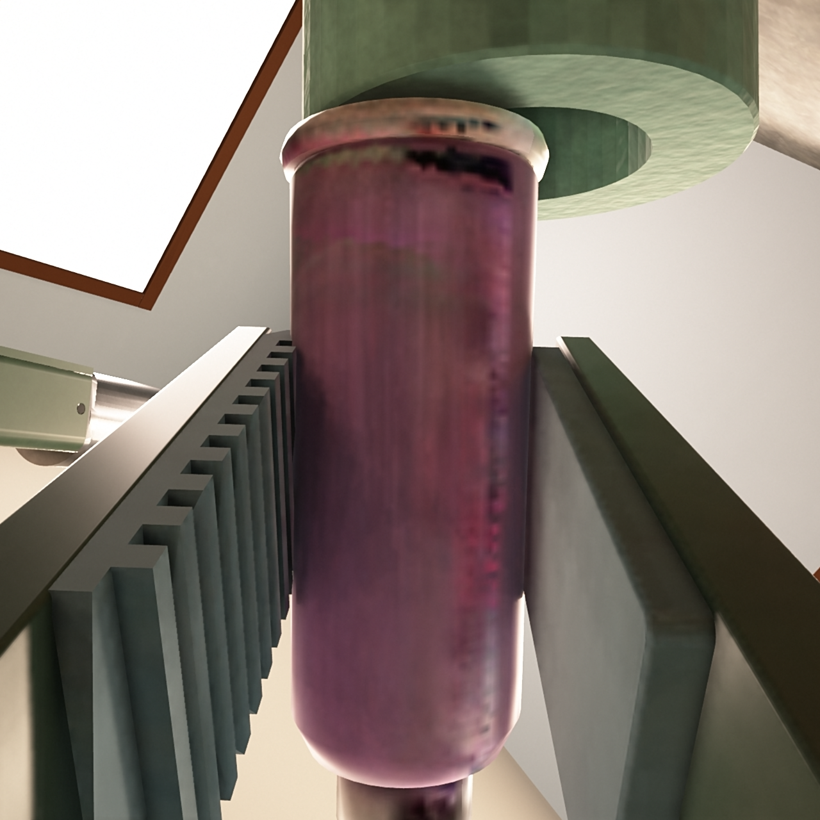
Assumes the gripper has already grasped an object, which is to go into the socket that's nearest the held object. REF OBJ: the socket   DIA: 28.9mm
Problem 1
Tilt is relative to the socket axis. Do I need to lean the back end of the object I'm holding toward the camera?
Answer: Yes.

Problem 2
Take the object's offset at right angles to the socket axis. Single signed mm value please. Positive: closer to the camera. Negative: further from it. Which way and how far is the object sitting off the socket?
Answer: 8

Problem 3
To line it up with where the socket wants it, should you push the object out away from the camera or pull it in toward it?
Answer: Push out

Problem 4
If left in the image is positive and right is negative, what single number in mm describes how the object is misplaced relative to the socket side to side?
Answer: +11 mm

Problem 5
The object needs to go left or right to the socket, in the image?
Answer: Right
